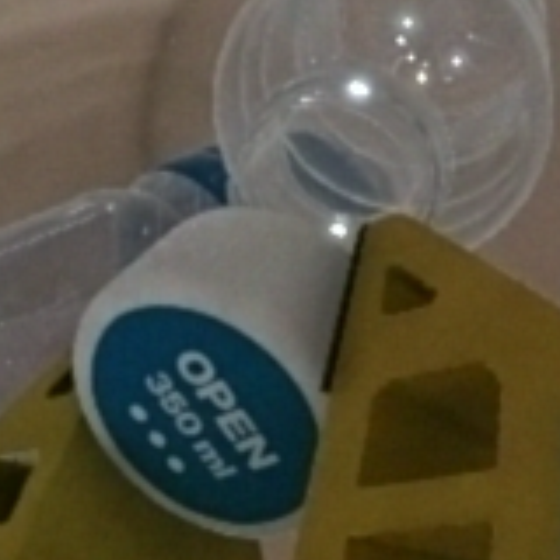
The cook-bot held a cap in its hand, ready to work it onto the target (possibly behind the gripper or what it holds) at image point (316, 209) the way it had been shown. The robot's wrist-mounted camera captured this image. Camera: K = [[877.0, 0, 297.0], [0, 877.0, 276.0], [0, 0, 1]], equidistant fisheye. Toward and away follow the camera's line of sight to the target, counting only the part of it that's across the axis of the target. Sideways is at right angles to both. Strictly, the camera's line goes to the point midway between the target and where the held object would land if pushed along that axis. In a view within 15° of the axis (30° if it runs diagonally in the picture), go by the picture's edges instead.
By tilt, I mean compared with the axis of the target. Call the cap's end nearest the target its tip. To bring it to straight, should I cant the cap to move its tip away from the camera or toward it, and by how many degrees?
Tip away from the camera, 5°

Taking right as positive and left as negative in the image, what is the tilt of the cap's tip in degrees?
7°

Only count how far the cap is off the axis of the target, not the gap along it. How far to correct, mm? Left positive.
3.1 mm
